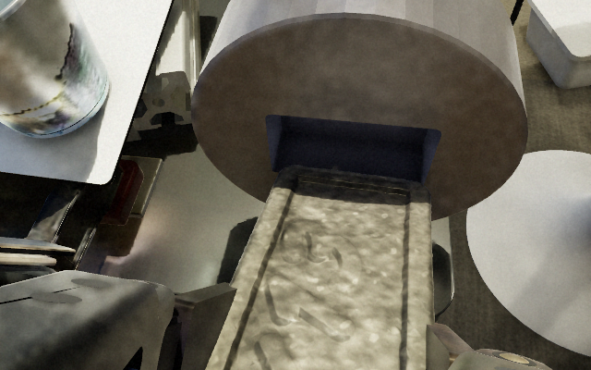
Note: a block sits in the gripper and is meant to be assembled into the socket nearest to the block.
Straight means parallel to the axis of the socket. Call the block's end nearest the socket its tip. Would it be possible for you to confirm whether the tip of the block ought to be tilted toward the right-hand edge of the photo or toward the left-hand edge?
It ought to be tilted toward the left-hand edge.
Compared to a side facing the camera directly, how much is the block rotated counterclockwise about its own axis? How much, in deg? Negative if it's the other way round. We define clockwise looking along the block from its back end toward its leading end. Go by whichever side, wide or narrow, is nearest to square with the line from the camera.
3
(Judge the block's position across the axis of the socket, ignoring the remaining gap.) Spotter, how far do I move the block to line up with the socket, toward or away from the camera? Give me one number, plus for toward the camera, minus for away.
+17.1 mm
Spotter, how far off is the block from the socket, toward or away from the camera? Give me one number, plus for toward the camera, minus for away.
-17.1 mm
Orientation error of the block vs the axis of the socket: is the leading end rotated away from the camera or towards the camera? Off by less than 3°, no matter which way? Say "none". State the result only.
Away
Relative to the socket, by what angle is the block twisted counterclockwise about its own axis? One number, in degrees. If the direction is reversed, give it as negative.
0
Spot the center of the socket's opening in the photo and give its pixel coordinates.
[347, 153]
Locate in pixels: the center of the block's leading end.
[351, 201]
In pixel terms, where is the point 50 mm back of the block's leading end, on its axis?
[328, 320]
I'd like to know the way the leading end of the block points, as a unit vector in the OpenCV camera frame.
[0.22, -0.61, 0.76]
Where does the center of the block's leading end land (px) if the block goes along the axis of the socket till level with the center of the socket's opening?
[353, 182]
